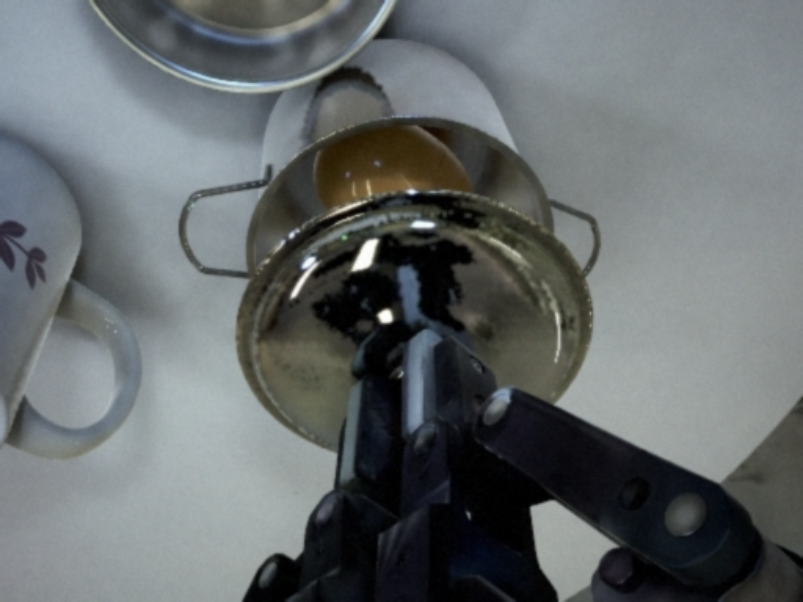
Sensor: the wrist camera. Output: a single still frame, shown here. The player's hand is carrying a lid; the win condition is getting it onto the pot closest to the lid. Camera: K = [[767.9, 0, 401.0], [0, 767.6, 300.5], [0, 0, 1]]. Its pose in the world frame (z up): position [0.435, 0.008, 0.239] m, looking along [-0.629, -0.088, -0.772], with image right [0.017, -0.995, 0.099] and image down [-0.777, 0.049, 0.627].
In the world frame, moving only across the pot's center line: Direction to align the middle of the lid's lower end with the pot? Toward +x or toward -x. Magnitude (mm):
0 mm

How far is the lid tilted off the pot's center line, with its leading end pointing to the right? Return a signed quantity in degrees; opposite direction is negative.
2

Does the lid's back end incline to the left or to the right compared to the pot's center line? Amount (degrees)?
left, 2°

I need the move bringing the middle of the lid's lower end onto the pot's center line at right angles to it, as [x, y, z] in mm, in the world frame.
[0.2, -0.4, 0.0]

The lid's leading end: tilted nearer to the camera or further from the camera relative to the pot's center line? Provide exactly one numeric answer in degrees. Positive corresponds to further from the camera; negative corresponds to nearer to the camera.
1

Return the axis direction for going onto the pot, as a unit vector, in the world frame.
[0.00, 0.00, -1.00]

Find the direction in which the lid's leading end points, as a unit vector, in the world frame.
[-0.02, -0.04, -1.00]
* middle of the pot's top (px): (402, 259)
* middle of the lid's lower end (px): (415, 344)
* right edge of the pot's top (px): (555, 233)
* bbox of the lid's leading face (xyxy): [236, 188, 592, 461]
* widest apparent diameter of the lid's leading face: 358 px
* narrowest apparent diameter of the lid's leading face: 269 px
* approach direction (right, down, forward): [-0.10, -0.63, 0.77]
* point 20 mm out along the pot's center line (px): (409, 299)
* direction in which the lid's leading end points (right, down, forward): [-0.06, -0.61, 0.79]
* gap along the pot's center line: 39 mm
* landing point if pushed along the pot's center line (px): (401, 259)
